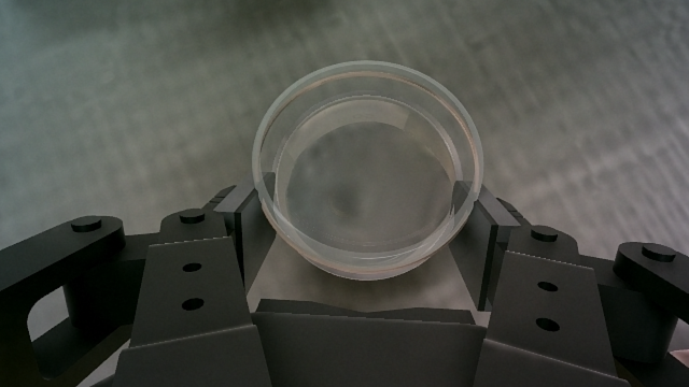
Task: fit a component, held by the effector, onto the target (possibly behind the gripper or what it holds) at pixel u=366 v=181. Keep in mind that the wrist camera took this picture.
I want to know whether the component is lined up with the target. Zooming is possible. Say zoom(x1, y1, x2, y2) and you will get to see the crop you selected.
zoom(170, 0, 520, 350)
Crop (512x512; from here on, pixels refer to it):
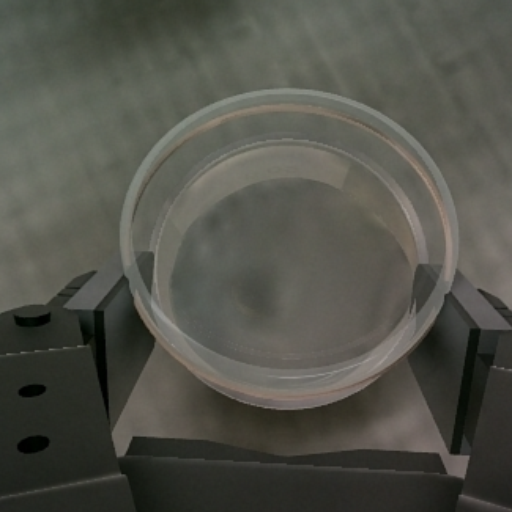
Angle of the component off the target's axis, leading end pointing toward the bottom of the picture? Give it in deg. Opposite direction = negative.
15
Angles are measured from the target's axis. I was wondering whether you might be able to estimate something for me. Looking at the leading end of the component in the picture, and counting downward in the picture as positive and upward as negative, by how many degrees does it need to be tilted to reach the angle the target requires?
-15°
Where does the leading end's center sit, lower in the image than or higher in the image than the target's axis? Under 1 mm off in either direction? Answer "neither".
higher
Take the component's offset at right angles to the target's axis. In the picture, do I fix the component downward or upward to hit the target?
Fix it downward in the picture.
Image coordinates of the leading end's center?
[287, 237]
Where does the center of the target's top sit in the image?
[286, 265]
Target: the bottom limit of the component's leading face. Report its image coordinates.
[290, 400]
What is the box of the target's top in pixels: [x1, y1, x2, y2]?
[145, 130, 429, 409]
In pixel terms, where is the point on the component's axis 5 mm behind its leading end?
[287, 225]
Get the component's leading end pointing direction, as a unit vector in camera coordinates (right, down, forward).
[0.02, 0.40, 0.92]
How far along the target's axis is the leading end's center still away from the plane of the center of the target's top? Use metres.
Hard to tell when looking along the axis: about 0.0070 to 0.0200 m. A look from the side would settle it.
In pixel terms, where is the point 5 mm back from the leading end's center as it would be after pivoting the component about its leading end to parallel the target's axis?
[287, 231]
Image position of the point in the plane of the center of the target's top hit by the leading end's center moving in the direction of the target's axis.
[286, 247]
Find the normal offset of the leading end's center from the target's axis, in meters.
0.0038 m
